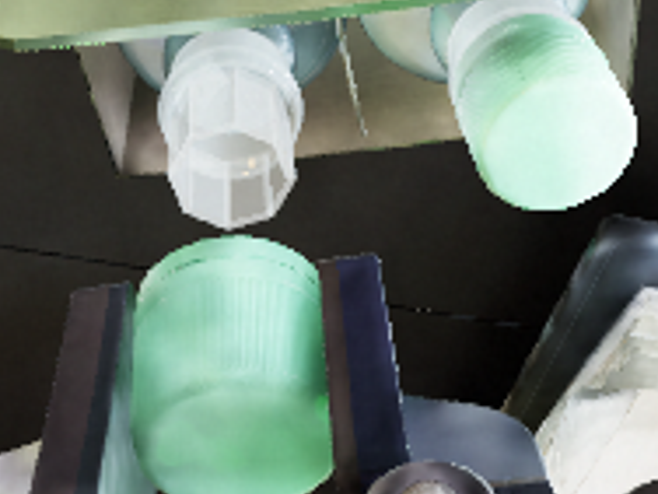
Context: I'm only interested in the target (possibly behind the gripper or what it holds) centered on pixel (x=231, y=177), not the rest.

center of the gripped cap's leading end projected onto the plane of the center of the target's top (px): (230, 147)
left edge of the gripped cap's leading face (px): (136, 310)
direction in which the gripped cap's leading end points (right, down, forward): [-0.03, -0.64, 0.77]

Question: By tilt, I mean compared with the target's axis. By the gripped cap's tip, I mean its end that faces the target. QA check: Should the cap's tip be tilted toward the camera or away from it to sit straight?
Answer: The tip should be tilted 6° away from the camera.

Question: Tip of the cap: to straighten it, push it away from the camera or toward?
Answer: Away

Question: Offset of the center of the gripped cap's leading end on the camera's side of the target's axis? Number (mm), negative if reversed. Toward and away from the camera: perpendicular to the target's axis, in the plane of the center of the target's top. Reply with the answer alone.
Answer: 5.6

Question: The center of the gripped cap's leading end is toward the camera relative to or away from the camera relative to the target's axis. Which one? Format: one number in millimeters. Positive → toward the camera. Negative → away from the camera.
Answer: 5.6
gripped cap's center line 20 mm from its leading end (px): (237, 431)
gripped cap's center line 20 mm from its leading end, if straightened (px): (234, 419)
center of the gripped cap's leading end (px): (232, 307)
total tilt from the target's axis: 6 degrees
